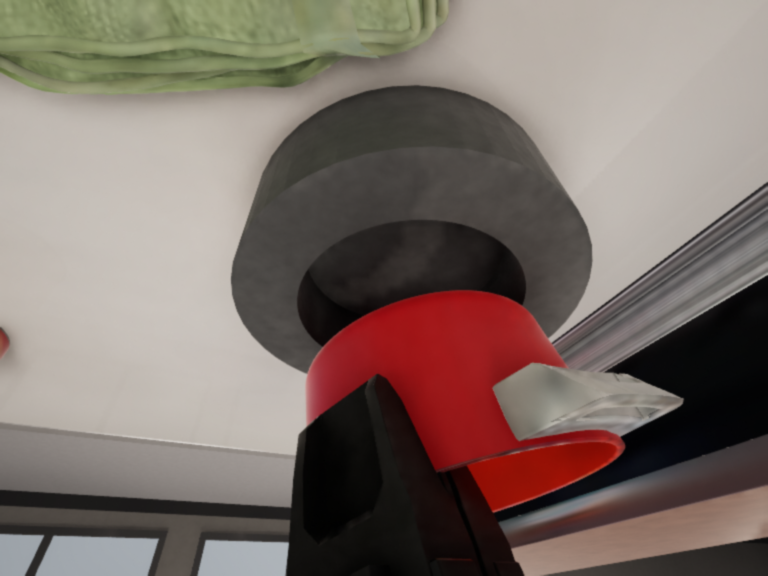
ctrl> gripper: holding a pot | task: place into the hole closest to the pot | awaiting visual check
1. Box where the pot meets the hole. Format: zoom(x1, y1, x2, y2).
zoom(250, 186, 640, 576)
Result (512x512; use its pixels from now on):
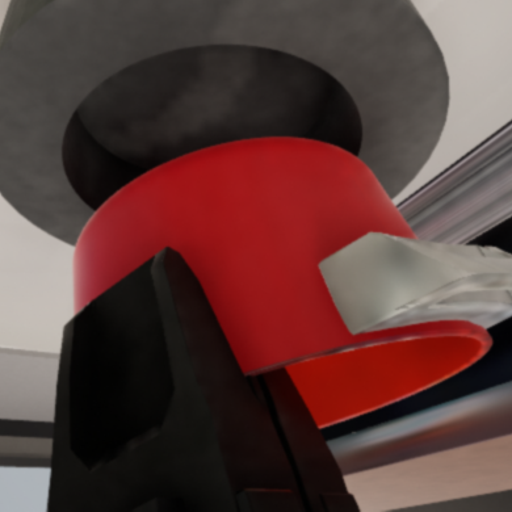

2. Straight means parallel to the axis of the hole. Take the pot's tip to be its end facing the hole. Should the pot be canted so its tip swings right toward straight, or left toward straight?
Right

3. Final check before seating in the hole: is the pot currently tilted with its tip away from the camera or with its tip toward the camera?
It is tilted with its tip 4° toward the camera.

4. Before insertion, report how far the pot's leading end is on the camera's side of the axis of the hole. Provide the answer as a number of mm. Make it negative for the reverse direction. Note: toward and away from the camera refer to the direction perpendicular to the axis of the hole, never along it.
-4.5

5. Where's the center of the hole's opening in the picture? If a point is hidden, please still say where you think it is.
(211, 163)

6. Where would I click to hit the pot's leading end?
(222, 223)

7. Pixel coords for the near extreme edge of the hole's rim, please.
(196, 46)

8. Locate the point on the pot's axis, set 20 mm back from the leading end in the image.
(244, 293)

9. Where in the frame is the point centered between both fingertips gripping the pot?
(149, 287)

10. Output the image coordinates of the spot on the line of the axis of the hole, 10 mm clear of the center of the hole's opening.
(214, 191)

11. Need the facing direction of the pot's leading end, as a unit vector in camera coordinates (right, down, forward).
[-0.21, -0.75, 0.62]

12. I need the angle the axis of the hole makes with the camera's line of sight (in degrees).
51°

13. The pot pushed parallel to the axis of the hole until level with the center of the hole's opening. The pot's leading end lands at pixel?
(216, 172)

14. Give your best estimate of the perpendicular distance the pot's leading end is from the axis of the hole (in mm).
4.7 mm
